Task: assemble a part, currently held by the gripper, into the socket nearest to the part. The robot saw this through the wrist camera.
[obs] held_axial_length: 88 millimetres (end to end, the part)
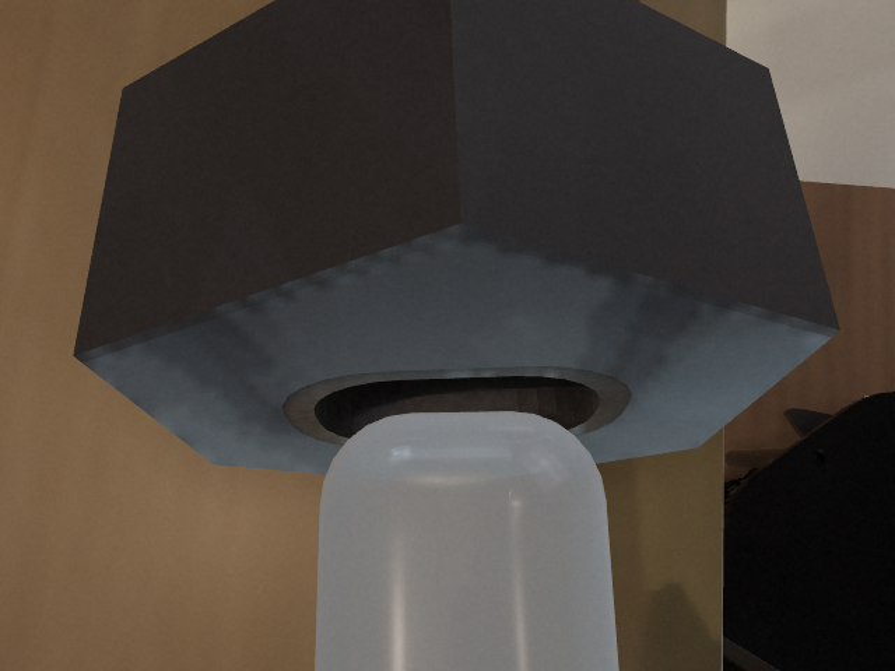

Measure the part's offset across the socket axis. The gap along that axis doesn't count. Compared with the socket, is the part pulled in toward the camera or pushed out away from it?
Pulled in
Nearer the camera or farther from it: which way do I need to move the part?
Farther from it.
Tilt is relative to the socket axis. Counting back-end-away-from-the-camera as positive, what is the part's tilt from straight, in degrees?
8 degrees
